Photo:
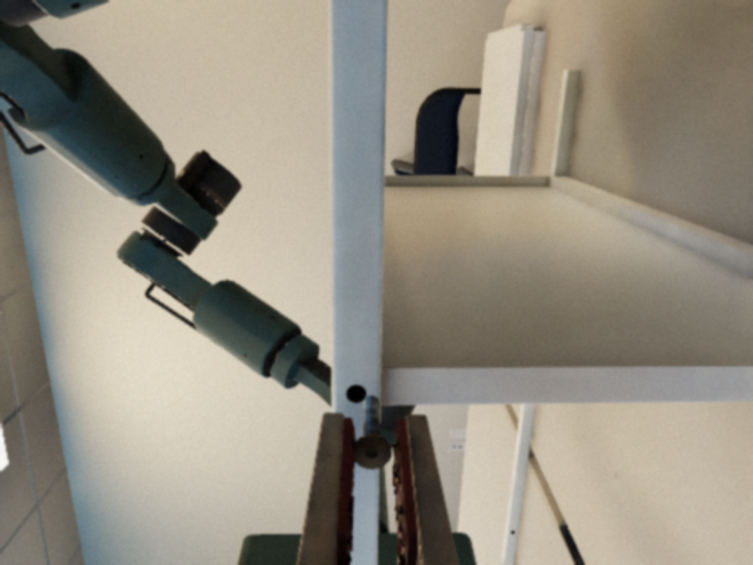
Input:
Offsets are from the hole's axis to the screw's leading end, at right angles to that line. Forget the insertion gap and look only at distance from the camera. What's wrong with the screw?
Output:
Too close to the camera.
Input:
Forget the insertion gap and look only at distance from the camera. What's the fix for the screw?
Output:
Move it away from the camera.
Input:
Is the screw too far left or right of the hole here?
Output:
right
